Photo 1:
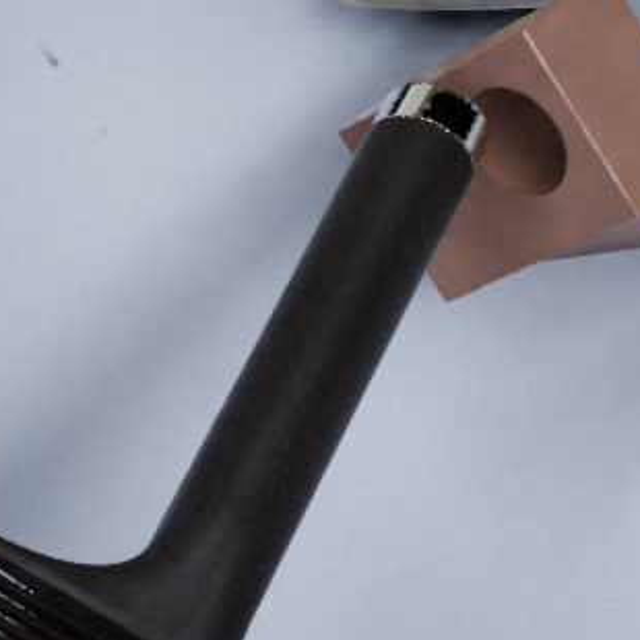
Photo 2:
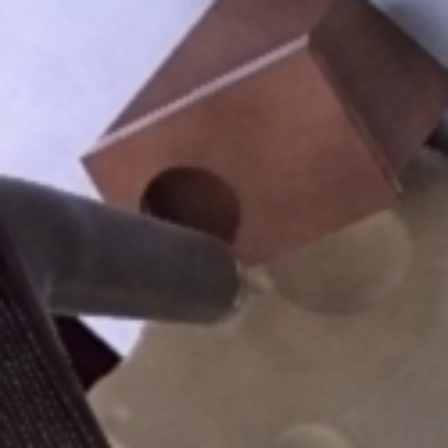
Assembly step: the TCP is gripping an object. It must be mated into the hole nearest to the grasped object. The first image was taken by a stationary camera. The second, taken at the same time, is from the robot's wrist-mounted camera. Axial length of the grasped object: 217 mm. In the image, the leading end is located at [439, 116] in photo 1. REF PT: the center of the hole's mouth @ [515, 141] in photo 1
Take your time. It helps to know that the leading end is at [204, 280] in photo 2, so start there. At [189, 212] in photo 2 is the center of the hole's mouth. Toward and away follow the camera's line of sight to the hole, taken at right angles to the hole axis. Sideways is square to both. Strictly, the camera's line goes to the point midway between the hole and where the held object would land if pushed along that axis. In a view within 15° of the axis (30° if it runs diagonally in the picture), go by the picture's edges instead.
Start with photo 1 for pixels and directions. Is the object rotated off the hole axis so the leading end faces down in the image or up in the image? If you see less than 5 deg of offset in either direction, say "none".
up

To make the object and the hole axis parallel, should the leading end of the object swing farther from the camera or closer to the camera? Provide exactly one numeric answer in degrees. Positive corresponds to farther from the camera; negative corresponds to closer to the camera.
0

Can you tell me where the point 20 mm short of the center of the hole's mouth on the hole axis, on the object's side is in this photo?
[445, 195]

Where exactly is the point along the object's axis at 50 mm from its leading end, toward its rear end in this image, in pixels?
[329, 337]

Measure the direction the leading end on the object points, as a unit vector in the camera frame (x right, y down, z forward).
[0.35, -0.74, 0.57]

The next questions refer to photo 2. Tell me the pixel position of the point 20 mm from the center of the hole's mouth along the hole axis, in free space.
[179, 235]

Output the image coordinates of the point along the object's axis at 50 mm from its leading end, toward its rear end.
[115, 266]

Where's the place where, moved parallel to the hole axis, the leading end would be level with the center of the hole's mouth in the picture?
[210, 263]

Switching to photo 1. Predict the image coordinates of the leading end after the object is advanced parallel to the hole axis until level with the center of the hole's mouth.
[486, 82]

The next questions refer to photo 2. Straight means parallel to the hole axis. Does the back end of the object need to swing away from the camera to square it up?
Yes

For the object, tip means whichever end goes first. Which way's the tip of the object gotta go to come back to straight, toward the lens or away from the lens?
Toward
